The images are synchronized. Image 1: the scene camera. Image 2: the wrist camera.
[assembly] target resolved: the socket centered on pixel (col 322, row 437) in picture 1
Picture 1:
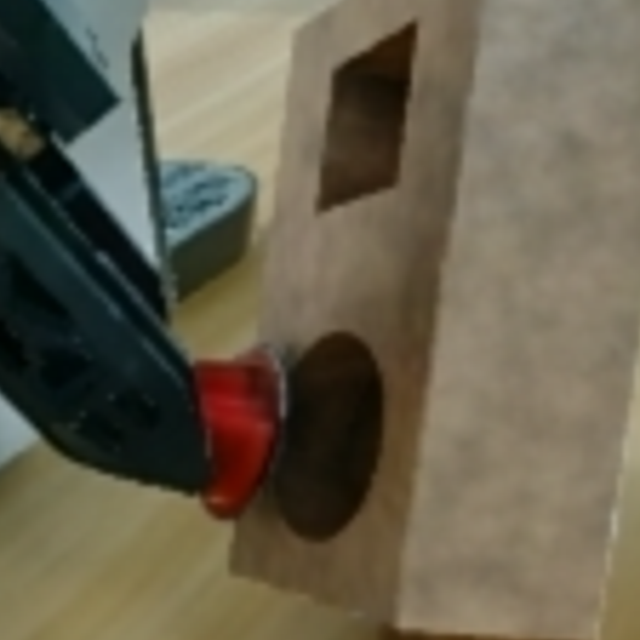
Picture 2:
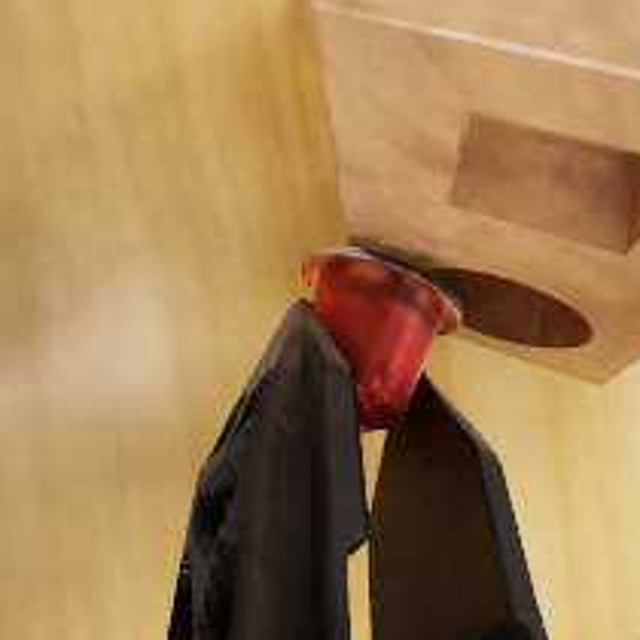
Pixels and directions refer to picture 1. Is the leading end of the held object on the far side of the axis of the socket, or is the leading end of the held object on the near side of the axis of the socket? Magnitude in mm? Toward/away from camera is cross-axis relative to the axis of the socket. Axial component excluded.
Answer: Far side, 24.5 mm

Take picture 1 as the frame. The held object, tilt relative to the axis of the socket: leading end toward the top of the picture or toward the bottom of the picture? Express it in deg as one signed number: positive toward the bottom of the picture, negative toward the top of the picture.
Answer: 6

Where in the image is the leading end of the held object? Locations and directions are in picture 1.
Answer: [244, 434]

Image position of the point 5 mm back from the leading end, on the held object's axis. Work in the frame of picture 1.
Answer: [222, 429]

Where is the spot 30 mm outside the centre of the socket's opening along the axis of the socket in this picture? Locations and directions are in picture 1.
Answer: [167, 421]

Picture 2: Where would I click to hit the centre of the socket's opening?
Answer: [494, 310]

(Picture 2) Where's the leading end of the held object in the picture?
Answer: [379, 290]

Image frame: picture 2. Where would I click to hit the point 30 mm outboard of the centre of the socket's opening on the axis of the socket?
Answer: [462, 464]

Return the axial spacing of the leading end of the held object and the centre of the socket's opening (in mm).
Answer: 3.7 mm

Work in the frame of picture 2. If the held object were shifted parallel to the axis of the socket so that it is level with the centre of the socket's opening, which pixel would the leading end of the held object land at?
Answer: [384, 274]

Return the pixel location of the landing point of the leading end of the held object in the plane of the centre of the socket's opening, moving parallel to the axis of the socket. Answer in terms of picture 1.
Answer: [261, 436]
